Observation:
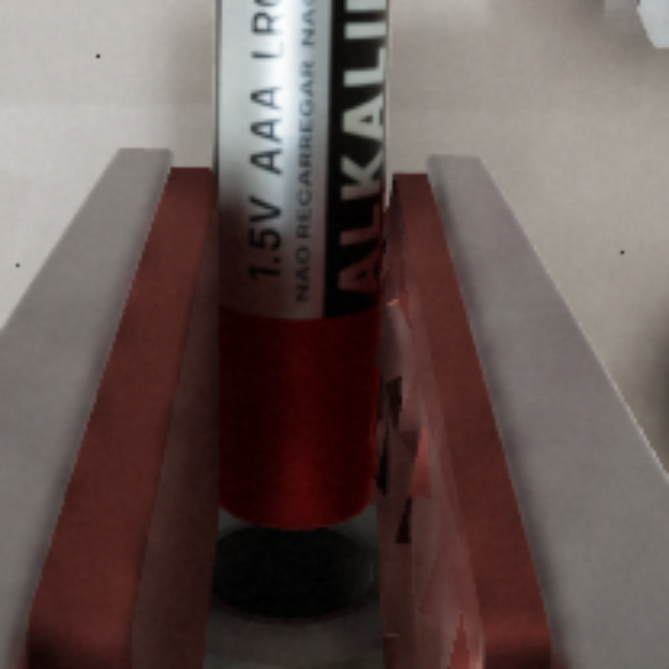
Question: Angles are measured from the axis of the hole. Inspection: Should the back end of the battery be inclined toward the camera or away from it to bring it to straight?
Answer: The back end should be inclined 5° toward the camera.
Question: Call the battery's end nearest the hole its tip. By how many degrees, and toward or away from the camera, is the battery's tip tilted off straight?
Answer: 5 degrees, toward the camera.
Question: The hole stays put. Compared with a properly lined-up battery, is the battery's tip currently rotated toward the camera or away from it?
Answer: The tip is rotated 5° toward the camera.
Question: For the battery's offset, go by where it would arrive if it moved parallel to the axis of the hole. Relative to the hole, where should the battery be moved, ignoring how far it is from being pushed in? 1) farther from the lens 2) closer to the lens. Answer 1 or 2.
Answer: 2
